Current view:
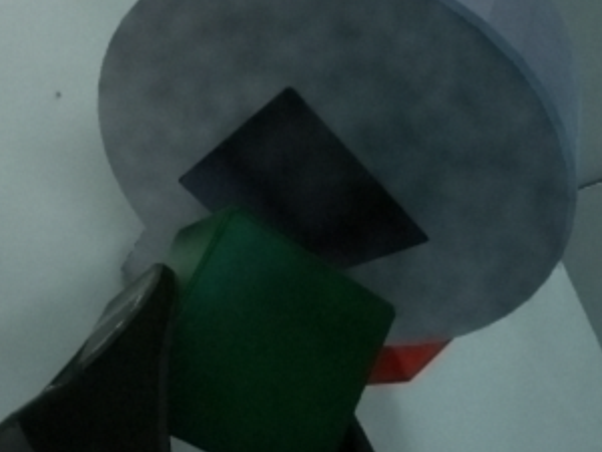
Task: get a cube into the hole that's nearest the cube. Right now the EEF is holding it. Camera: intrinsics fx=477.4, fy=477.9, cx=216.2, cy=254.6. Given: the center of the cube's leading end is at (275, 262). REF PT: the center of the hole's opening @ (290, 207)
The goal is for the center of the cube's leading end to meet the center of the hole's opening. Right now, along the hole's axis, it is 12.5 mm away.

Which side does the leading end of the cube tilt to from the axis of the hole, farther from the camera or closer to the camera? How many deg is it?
Closer, 22 degrees

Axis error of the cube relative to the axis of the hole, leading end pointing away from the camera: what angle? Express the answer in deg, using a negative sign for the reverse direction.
-22

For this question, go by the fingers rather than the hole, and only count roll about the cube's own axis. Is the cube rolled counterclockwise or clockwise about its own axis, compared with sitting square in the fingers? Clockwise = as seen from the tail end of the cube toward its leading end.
Counterclockwise

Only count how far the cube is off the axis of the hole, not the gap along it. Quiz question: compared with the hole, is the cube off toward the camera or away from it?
Away from it

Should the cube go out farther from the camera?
No

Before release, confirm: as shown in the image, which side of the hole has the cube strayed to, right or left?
Right

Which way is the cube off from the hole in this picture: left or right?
right

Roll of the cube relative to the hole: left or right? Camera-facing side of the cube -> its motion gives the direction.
Left

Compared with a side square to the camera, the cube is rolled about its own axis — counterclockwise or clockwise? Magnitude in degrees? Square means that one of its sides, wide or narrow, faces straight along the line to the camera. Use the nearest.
Clockwise, 21 degrees

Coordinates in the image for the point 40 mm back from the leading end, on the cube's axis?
(210, 395)

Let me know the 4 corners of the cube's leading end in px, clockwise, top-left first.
(179, 227), (233, 201), (401, 308), (302, 301)

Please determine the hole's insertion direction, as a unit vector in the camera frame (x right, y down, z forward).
[0.45, -0.71, 0.55]

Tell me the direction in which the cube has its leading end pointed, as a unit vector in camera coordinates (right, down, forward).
[0.46, -0.87, 0.20]

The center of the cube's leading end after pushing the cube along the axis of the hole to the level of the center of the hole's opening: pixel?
(291, 232)

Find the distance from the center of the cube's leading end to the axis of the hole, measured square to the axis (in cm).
0.98 cm
